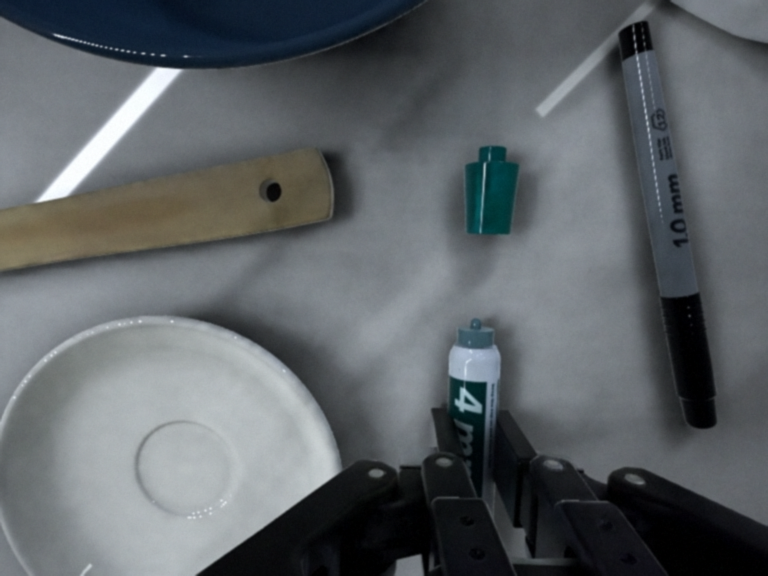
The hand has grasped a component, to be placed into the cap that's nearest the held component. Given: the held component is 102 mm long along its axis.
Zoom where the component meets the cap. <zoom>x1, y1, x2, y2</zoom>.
<zoom>340, 160, 650, 470</zoom>
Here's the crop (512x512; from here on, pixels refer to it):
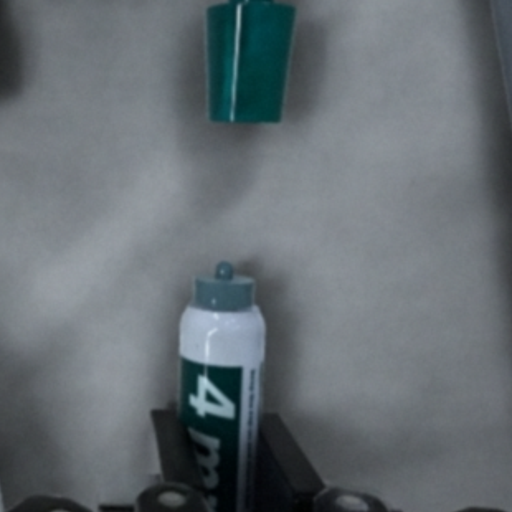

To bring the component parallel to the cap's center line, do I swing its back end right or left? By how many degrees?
1° left

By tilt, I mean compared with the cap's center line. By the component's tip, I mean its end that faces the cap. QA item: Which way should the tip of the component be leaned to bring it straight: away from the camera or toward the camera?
The tip should be leaned 3° toward the camera.

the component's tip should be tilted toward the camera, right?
yes
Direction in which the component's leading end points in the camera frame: [0.02, -1.00, -0.08]
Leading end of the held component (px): (224, 261)
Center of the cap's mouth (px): (244, 122)
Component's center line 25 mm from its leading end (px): (220, 378)
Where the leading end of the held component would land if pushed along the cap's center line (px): (232, 122)
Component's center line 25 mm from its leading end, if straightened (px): (218, 376)
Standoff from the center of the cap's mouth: 28.9 mm
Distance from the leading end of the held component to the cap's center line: 2.4 mm
